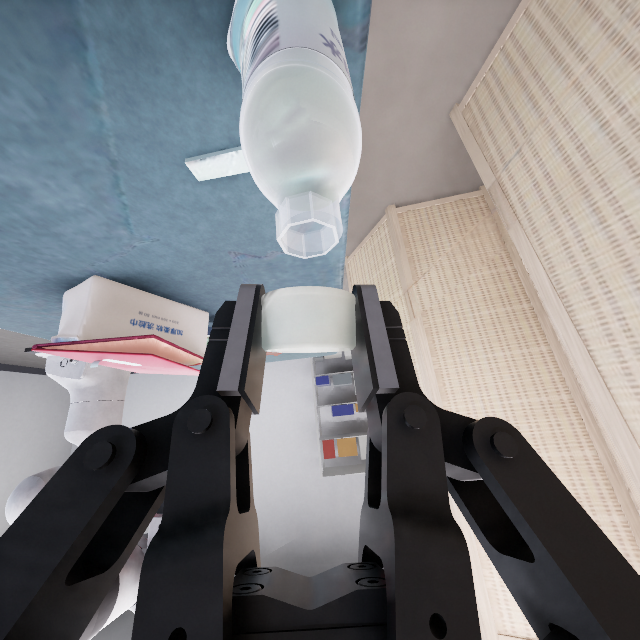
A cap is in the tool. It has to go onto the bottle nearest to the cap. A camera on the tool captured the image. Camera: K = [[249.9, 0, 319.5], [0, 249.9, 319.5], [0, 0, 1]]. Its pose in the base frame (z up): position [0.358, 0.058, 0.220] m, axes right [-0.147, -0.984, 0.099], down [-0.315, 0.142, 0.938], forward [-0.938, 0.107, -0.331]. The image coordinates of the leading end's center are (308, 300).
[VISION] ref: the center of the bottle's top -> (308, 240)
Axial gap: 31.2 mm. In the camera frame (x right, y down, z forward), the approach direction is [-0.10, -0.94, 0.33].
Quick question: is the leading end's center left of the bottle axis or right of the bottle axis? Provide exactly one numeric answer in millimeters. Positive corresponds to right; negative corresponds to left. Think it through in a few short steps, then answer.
Leading end at (308, 300), bottle at (308, 240)
Gap along the axis ≈ 31.2 mm
Pushed straight on, it lands at (301, 226)
Its miss has a component of 5.4 px left
Scale that way ≈ 2.5 px/mm
Offset = 5.4 / 2.5 = 2.2 mm
Answer: -2.2

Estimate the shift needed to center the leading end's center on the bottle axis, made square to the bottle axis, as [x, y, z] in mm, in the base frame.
[-9.5, -0.9, 0.0]

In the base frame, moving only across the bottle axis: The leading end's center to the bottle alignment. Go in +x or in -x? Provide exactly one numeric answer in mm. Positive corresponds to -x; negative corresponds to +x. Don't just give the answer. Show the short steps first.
Move right ≈ 2.2 mm, along [-0.14, -0.99, 0.00]
Move away from the camera ≈ 9.3 mm, along [-0.99, 0.14, 0.00]
x: 2.2 × -0.14 + 9.3 × -0.99 = -9.5 mm
Answer: 9.5

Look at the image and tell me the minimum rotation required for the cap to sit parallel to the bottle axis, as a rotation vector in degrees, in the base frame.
[6, 9, 0]

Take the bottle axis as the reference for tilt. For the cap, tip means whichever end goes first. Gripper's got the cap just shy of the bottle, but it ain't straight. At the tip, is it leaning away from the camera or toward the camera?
Toward

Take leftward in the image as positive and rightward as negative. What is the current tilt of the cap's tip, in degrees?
-5°

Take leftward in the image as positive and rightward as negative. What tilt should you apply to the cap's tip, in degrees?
5°

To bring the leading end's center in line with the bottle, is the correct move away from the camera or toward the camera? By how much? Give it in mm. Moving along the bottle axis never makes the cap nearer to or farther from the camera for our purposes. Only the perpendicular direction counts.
away, 9.3 mm

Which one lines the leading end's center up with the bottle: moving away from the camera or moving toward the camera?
away

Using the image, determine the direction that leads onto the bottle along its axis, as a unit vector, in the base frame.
[0.00, 0.00, -1.00]

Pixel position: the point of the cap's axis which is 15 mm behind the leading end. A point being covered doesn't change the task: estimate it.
(309, 344)

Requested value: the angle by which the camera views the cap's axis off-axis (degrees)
75°

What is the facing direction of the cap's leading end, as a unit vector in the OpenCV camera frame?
[-0.02, -0.98, 0.18]

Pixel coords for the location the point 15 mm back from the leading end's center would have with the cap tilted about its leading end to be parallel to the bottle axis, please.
(312, 343)

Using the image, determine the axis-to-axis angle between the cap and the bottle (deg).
10°
